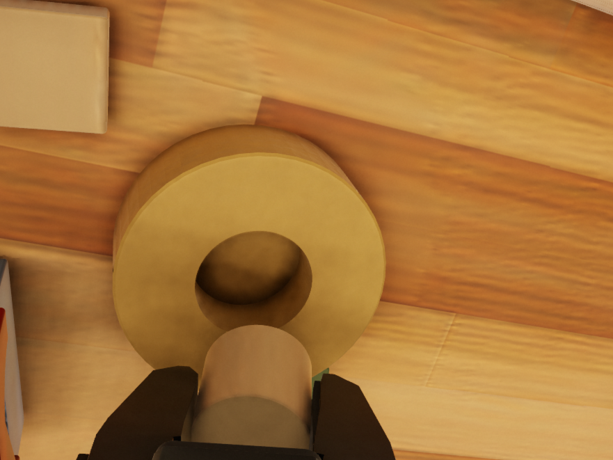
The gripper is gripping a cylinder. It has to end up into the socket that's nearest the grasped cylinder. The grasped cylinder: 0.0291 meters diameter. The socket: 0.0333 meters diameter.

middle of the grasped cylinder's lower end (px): x=258, y=367
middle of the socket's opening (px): x=254, y=284
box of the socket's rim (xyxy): [195, 230, 312, 335]
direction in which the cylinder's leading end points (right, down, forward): [0.01, -0.49, 0.87]
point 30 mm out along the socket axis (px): x=273, y=342
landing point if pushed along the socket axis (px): x=249, y=336
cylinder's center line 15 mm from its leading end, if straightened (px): x=267, y=401
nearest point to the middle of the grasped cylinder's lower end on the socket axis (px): x=264, y=314

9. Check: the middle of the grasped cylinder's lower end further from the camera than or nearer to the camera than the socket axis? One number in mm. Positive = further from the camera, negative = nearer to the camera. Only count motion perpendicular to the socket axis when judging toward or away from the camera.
16.0

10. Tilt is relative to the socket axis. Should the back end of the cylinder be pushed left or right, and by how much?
Right, 13.2°

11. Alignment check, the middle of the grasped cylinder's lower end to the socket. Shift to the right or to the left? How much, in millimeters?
5.6 mm right

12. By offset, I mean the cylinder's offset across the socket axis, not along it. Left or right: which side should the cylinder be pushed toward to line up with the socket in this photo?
right
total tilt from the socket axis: 13.2°
